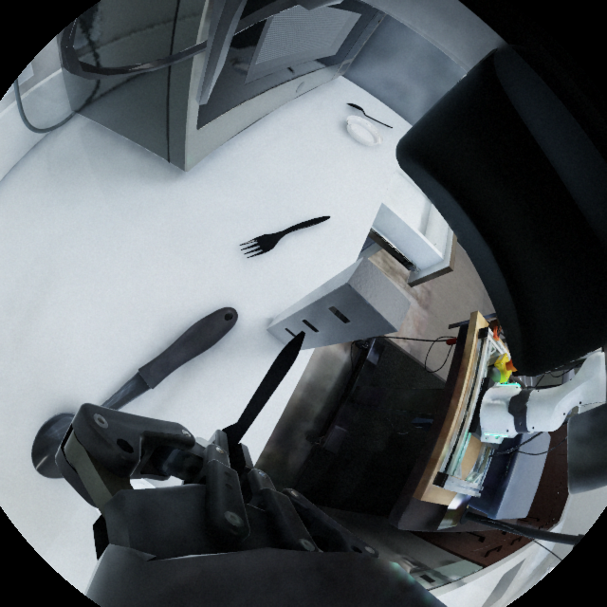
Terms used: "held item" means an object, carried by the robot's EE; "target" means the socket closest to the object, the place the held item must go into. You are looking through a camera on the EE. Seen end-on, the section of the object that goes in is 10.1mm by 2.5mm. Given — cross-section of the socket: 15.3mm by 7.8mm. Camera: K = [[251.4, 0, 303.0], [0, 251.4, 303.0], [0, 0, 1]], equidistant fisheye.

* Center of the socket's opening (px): (310, 326)
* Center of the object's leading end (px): (303, 332)
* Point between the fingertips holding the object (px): (223, 448)
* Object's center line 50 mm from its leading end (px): (271, 382)
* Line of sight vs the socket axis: 69 degrees
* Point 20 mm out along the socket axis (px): (296, 345)
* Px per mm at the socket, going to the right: 1.3
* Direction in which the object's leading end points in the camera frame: [0.46, -0.66, 0.59]
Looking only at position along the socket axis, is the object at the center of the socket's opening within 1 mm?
No
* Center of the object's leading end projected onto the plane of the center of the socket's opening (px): (306, 327)
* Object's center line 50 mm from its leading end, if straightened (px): (267, 382)
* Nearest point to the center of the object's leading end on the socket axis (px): (306, 331)
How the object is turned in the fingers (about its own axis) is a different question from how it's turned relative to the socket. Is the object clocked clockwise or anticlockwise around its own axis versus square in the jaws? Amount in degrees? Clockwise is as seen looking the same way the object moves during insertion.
Unclear from this view: somewhere between 2 degrees clockwise and 36 degrees anticlockwise. A closer look or another angle would help.
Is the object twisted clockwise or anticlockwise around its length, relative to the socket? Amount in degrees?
Unclear from this view: probably between 18 degrees clockwise and 20 degrees anticlockwise. A closer look or another angle would help.
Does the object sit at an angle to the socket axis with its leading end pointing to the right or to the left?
Left
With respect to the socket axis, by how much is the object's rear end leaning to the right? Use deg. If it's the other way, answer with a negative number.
3
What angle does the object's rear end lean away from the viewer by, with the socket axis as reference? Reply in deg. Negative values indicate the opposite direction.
-12
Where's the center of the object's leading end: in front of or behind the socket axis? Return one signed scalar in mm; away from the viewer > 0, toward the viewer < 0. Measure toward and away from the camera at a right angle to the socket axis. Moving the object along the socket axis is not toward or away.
7
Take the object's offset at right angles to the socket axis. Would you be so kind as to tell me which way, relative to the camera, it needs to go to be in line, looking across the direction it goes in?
Toward the camera
